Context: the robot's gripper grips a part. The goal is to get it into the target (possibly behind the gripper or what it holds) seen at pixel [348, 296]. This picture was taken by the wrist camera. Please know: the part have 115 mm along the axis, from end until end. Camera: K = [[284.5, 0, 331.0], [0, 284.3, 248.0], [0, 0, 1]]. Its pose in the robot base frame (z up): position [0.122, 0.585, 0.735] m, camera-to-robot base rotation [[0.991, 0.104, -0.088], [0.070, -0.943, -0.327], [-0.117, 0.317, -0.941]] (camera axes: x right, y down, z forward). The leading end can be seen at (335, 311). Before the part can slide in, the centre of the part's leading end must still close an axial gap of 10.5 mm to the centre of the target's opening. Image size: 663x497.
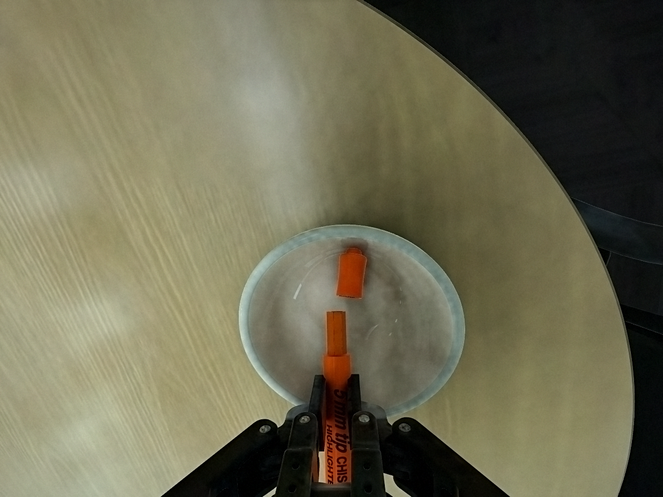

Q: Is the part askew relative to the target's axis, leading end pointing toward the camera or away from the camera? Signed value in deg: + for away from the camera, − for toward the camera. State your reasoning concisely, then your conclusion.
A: Leading end at (335, 311)
50 mm back along its center line: (337, 392)
If it were straight, that would be at (326, 392)
The difference has a component of 0.2 px away from the camera
At about 0.48 px/mm, that's 0.2 / 0.48 = 0.4 mm
Its back end leans asin(0.4 / 50) = 0° that way
Final answer: 0
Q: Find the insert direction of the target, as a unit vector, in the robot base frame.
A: [0.00, 0.86, -0.50]
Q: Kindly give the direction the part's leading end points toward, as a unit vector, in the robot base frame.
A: [-0.14, 0.86, -0.49]
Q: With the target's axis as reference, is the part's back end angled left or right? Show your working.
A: Leading end at (335, 311)
50 mm back along its center line: (337, 392)
If it were straight, that would be at (326, 392)
The difference has a component of 11.4 px right
At about 1.59 px/mm, that's 11.4 / 1.59 = 7.2 mm
Its back end leans asin(7.2 / 50) = 8° that way, so its leading end points left
Final answer: Right
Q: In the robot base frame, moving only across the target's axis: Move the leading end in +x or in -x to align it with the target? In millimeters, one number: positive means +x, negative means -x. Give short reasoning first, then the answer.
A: Move right ≈ 7.9 mm, along [1.00, -0.01, -0.03]
Move away from the camera ≈ 0.4 mm, along [-0.03, -0.50, -0.86]
x: 7.9 × 1.0 + 0.4 × -0.03 = 7.9 mm
Final answer: 7.9
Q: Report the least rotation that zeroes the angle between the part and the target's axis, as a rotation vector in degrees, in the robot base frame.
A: [-1, -4, -7]
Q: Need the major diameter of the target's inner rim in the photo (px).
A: 22
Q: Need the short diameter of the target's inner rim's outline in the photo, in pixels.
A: 1
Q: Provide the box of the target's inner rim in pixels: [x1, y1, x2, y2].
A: [338, 295, 360, 298]
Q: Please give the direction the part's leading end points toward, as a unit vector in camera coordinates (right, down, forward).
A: [-0.03, -0.98, 0.19]
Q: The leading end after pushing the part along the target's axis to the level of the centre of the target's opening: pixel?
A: (337, 295)
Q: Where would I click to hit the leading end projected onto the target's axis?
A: (347, 312)
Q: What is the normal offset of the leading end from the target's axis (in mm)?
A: 7.9
